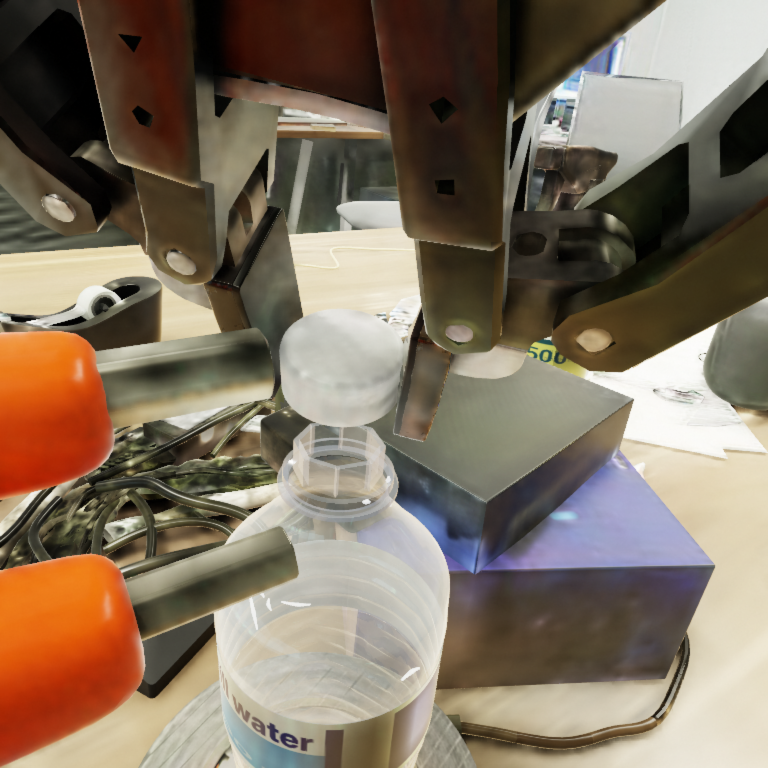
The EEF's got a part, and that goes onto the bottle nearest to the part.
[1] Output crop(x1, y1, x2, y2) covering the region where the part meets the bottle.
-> crop(170, 310, 430, 570)
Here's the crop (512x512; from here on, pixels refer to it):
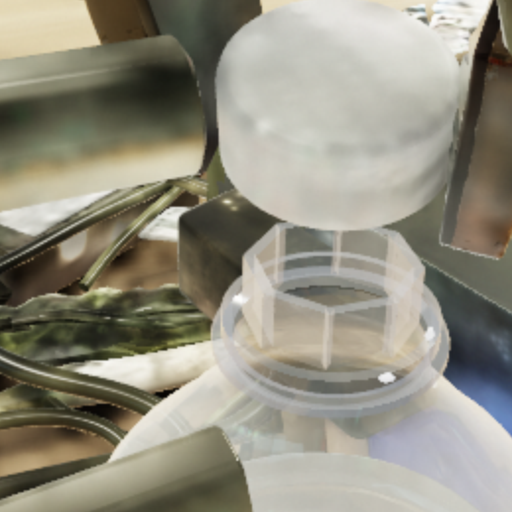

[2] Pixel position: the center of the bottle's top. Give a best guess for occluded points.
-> (334, 262)

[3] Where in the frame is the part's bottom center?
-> (338, 142)

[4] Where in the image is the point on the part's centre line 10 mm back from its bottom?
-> (344, 73)

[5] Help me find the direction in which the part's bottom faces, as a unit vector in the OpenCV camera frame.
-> [-0.11, 0.72, 0.68]

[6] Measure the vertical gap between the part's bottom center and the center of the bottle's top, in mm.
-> 17.7

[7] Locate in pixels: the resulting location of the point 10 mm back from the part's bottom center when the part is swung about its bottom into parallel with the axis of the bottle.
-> (344, 60)

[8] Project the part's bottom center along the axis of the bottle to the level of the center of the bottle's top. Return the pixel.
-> (330, 275)

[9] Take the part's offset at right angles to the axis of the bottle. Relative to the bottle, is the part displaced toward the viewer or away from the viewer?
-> Toward the viewer

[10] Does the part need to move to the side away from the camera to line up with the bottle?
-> Yes

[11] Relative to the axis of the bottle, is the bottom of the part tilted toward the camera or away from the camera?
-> Away

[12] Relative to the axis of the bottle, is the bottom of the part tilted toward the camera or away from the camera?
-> Away
